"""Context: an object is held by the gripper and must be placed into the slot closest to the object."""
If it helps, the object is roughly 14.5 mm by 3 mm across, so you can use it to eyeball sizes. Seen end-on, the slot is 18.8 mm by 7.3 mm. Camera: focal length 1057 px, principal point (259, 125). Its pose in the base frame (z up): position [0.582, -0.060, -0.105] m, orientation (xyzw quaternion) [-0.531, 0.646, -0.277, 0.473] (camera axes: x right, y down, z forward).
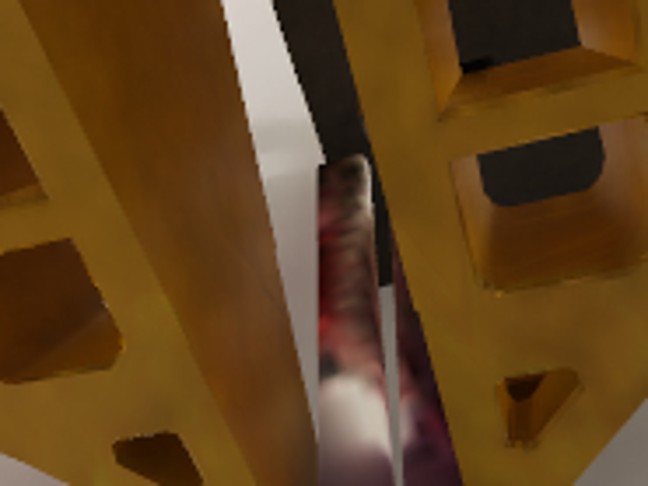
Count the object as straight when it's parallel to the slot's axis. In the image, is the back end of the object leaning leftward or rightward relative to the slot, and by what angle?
Leftward, 4°

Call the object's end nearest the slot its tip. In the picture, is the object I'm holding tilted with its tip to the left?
No

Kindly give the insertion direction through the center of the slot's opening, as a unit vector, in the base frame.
[1.00, 0.00, 0.00]

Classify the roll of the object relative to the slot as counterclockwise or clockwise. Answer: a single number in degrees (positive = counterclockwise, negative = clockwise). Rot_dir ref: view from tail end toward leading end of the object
1

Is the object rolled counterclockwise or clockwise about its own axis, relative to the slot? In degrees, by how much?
Counterclockwise, 1°

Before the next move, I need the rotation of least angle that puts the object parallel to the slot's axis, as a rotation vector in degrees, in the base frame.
[0, 5, 5]

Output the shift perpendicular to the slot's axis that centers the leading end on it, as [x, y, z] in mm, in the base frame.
[0.0, -8.2, 0.2]

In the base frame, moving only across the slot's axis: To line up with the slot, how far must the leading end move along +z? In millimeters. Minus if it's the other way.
0.2

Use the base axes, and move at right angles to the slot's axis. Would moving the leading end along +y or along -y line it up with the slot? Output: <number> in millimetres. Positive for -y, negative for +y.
8.2

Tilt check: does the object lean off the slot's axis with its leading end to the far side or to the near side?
Near side

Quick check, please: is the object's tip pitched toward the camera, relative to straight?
Yes

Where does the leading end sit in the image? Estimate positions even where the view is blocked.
(377, 160)

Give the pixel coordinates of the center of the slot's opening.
(432, 100)

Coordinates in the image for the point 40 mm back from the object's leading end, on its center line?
(395, 417)

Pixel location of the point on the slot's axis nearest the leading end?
(445, 139)

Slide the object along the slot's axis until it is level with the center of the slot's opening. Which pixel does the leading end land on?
(369, 120)
